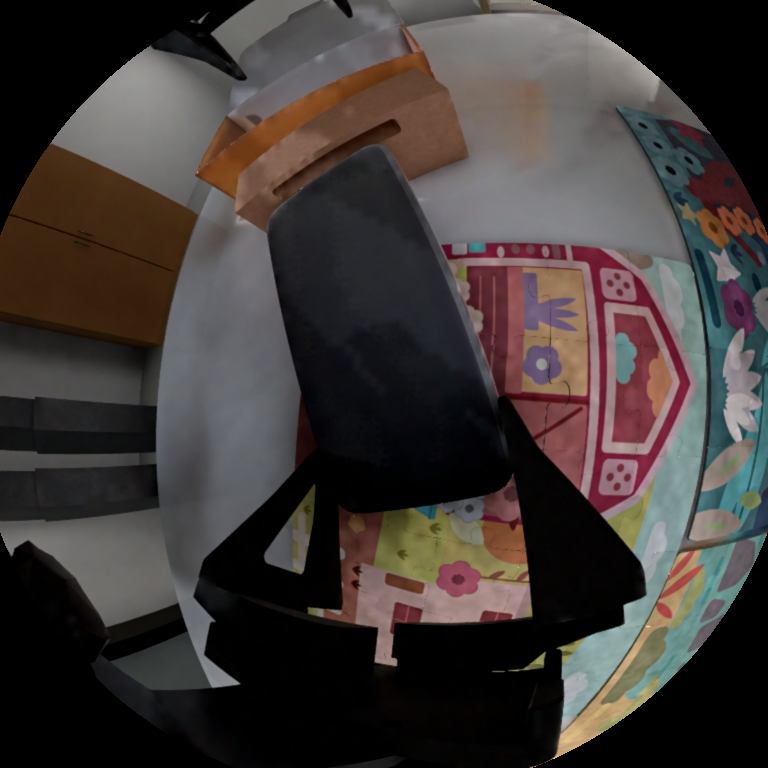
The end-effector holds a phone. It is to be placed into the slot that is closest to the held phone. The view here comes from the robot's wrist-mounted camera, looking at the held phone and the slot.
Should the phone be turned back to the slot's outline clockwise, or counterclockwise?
clockwise
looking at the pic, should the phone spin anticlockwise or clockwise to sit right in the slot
clockwise
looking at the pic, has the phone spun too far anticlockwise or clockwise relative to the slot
anticlockwise
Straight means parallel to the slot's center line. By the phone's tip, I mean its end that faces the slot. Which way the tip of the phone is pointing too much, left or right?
It points too much to the left.
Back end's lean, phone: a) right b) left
a
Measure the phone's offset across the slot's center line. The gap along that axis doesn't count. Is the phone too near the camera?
No
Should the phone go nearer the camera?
Yes
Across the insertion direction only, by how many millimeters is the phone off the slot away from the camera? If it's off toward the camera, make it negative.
+6 mm
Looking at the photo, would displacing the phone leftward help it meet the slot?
No
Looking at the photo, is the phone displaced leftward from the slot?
Yes
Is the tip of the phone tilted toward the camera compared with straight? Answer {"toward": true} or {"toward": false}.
{"toward": true}
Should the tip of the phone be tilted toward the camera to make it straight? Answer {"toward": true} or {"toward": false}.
{"toward": false}
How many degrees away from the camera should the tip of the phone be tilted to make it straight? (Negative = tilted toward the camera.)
7°
